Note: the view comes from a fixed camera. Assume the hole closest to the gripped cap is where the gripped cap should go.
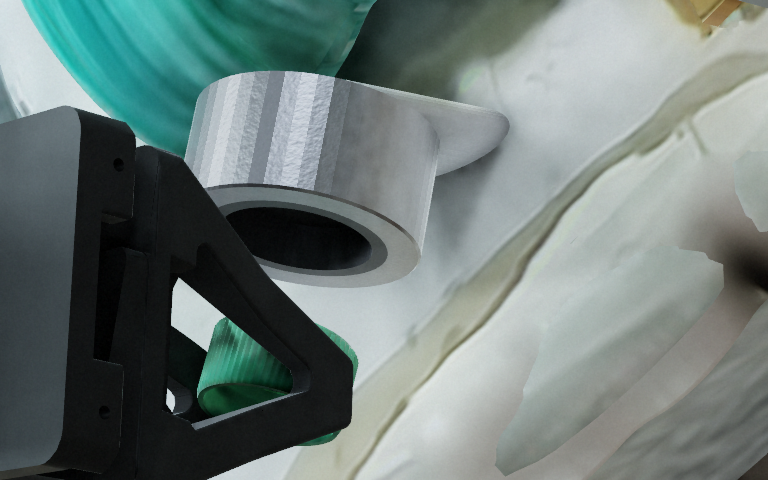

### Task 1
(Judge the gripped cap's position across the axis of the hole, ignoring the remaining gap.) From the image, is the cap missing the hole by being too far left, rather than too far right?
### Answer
No
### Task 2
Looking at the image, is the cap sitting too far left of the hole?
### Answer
No
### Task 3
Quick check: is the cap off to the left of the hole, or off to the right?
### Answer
It's off to the right.
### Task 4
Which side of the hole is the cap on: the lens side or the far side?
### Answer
the far side
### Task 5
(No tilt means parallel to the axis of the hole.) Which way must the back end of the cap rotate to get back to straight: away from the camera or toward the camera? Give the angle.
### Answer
Away from the camera, 3°
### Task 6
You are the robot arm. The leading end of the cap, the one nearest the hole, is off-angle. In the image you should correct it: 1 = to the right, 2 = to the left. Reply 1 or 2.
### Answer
2
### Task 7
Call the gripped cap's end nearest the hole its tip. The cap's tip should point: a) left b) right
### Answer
a
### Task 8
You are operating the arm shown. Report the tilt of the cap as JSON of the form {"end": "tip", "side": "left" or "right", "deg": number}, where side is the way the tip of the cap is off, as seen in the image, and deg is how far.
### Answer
{"end": "tip", "side": "right", "deg": 4}
